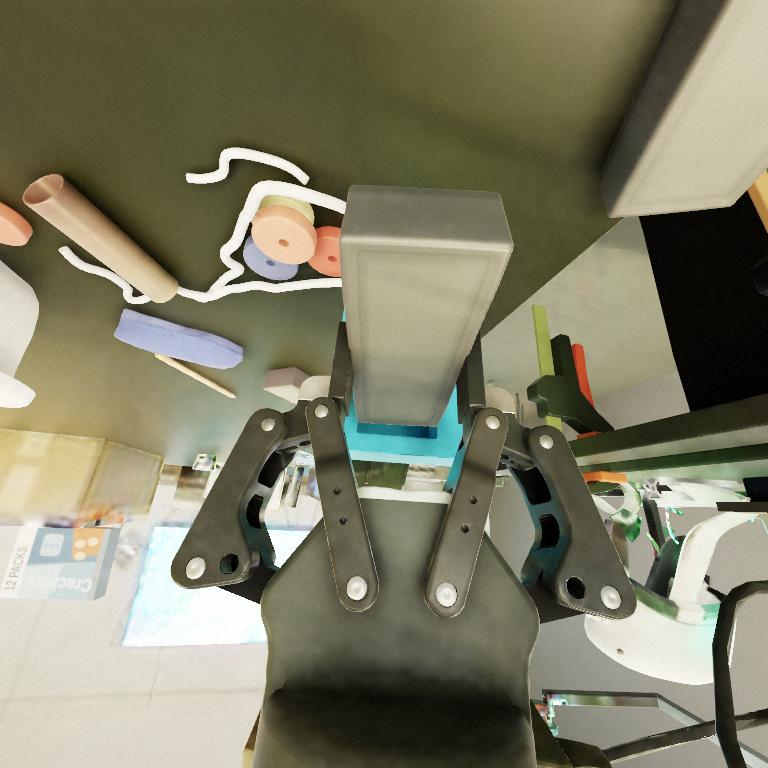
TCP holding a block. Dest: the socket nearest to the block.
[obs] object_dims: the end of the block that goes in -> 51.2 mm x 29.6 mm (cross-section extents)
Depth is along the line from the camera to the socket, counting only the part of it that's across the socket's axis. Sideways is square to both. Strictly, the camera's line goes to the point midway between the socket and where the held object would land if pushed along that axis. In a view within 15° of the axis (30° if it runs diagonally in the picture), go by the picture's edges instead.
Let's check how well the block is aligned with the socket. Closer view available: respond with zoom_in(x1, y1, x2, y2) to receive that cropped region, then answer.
zoom_in(260, 230, 580, 550)
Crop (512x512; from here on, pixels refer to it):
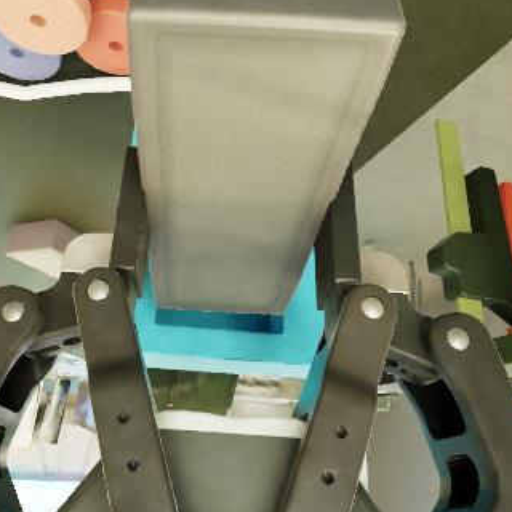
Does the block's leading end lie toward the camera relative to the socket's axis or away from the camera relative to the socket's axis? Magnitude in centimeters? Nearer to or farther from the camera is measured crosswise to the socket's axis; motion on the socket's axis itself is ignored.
0.27 cm away
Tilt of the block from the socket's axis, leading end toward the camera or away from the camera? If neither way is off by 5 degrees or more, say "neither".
toward
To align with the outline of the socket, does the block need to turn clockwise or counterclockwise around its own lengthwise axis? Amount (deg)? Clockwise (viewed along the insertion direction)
0 degrees
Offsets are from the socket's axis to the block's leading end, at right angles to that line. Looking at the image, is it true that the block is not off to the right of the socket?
Yes
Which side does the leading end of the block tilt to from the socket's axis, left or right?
right
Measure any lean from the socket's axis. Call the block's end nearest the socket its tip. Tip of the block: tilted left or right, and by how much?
Right by 8°
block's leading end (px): (220, 279)
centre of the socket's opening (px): (221, 292)
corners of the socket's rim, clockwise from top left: (160, 251), (283, 262), (283, 334), (153, 324)
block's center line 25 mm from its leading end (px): (225, 247)
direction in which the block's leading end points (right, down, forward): [-0.03, 0.52, 0.85]
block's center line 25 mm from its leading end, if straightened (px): (230, 259)
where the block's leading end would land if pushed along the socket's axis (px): (218, 284)
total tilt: 11 degrees
